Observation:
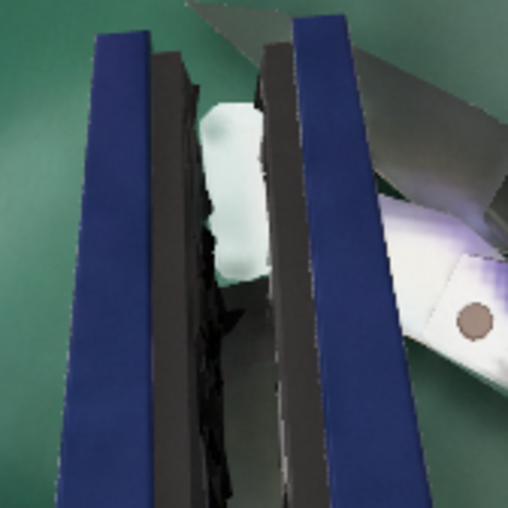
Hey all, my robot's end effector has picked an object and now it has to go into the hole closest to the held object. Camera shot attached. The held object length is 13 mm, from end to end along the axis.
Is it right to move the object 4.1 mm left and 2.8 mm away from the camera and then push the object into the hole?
No. Tilt the object's back end 7° left and 13° toward the camera, pivoting on its leading end. Then make that move, and push it straight in.

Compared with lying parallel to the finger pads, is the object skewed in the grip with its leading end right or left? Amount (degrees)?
0°

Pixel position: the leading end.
(251, 274)

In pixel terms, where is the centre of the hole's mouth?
(207, 331)

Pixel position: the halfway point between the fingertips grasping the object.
(237, 166)

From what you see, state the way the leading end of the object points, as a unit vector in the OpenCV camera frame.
[0.09, 0.96, 0.27]

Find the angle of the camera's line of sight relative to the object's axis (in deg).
61°

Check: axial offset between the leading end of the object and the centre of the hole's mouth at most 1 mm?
no

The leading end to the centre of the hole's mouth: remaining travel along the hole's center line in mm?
6.8 mm

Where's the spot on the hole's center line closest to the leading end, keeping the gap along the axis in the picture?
(189, 263)

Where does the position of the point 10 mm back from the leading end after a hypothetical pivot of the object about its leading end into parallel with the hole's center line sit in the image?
(225, 167)

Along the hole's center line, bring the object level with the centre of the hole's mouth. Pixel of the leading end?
(269, 343)

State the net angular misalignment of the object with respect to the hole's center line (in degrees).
15°
